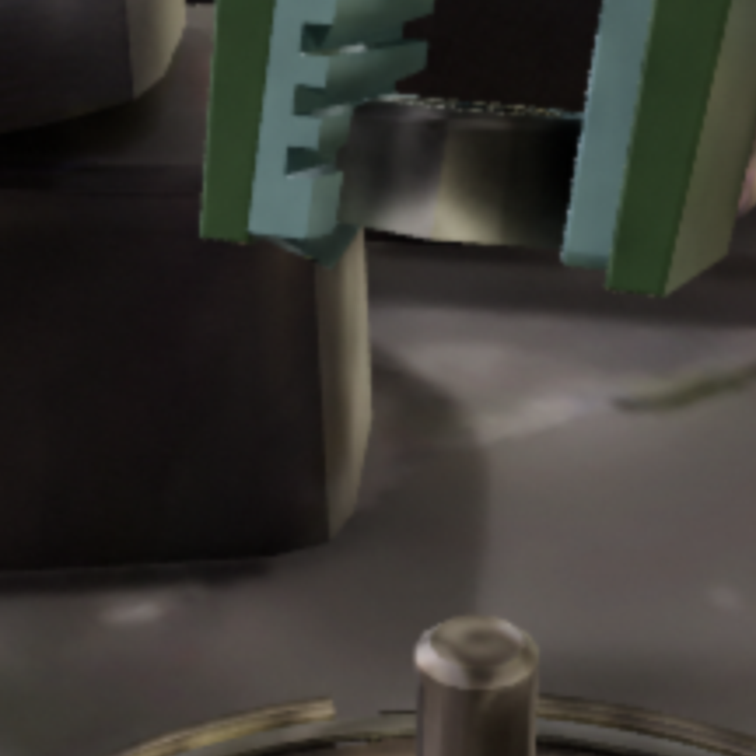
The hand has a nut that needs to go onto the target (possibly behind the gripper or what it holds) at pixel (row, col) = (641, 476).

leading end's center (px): [467, 230]
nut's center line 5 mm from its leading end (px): [479, 157]
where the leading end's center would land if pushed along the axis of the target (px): [461, 638]

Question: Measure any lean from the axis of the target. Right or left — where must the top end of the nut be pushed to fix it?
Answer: It must be pushed to the left.

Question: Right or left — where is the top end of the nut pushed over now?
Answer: It is pushed over to the right.

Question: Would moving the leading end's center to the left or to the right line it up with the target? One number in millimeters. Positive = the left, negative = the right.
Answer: -1.1

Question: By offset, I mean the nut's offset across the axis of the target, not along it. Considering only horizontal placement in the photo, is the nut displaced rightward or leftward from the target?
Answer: It's displaced leftward.

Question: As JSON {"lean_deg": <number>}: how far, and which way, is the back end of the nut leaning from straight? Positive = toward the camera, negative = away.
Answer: {"lean_deg": -23}
